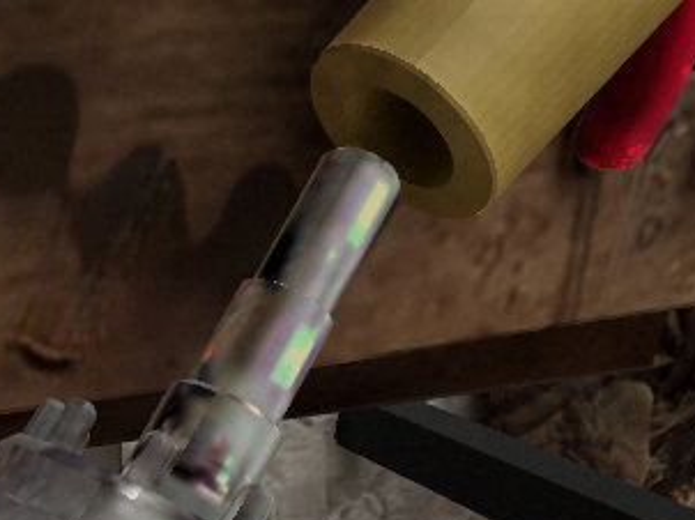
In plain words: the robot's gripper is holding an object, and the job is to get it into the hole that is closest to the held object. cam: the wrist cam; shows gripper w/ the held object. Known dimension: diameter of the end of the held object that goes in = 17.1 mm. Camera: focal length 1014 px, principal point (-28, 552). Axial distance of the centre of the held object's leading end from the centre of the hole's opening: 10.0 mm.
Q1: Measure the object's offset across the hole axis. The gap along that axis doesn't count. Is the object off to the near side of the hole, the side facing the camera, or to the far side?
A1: near
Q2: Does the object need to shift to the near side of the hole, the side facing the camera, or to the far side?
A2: far
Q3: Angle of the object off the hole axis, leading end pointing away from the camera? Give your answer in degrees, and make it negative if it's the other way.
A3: 1.8
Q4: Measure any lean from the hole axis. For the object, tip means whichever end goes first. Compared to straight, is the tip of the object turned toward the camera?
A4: No
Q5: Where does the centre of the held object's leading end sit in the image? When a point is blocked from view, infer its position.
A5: (364, 168)
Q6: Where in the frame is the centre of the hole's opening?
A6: (396, 138)
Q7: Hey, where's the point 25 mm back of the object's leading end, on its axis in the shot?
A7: (273, 329)
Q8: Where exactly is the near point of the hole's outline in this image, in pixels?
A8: (421, 111)
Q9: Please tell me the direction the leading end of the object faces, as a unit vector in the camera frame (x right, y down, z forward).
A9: [0.49, -0.87, -0.04]
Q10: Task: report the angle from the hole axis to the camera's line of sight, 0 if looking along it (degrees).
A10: 64.2
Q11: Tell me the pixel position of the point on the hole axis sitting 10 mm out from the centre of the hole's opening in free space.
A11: (347, 191)
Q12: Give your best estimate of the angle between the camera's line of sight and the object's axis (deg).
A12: 65.1
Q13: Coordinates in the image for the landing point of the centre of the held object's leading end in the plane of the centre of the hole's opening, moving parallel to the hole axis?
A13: (415, 112)
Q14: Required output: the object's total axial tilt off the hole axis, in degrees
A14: 13.7
